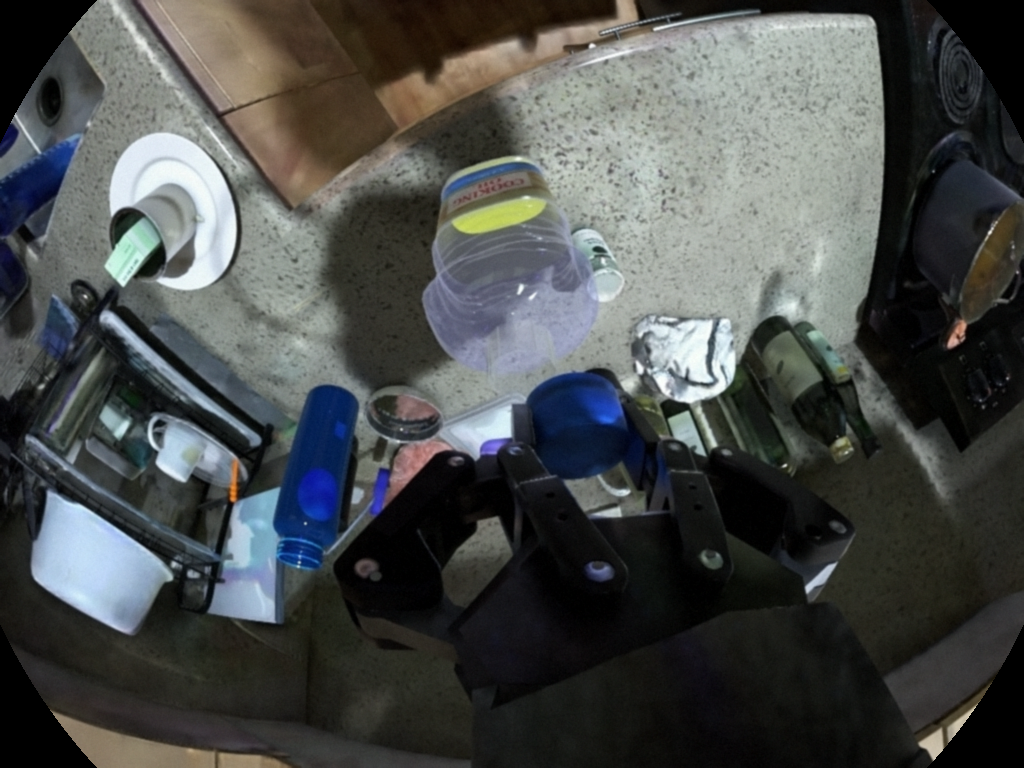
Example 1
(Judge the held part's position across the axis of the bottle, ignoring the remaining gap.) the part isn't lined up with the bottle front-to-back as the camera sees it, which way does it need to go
back, away from the camera
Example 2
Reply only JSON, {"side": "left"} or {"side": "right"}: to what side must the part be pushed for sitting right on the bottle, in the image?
{"side": "left"}
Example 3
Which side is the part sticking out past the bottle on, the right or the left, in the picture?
right
